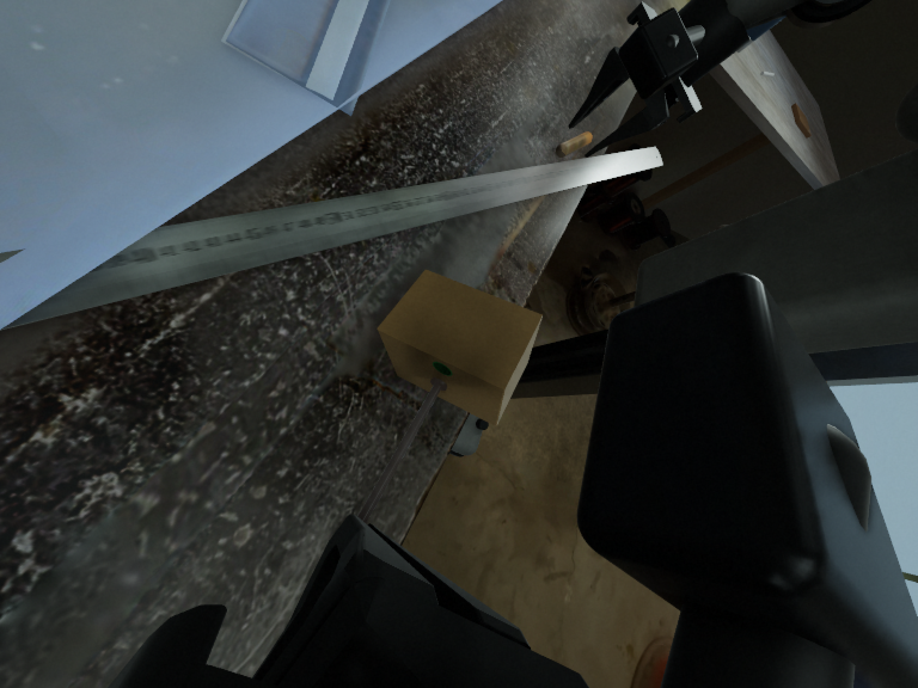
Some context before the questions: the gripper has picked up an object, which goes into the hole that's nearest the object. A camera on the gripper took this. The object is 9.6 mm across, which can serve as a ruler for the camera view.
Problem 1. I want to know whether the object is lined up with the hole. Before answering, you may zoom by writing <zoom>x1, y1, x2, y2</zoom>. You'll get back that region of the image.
<zoom>400, 360, 520, 480</zoom>
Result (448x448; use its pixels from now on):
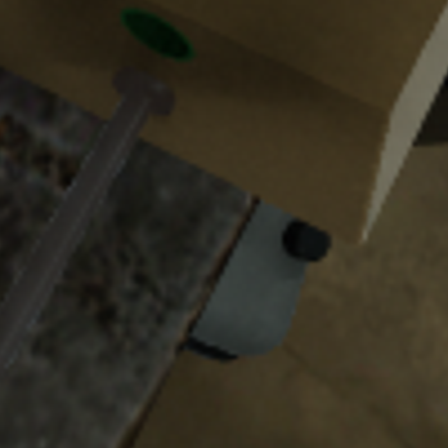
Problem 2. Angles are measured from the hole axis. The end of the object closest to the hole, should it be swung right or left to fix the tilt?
It should be swung right.
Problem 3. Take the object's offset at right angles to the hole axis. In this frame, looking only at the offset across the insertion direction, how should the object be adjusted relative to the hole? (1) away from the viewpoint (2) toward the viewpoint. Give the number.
2
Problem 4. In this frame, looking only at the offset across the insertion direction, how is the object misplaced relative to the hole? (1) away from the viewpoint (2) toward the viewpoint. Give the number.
1
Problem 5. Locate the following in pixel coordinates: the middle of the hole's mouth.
(157, 35)
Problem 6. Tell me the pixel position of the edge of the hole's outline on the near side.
(164, 22)
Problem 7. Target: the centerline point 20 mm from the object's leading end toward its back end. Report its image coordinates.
(80, 204)
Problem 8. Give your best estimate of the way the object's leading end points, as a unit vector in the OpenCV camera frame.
[0.43, -0.76, 0.49]
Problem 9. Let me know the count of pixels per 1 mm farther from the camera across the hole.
2.6
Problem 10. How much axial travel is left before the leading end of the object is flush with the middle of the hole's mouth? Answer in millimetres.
5.2 mm
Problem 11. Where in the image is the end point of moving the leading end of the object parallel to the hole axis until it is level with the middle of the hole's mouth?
(168, 52)
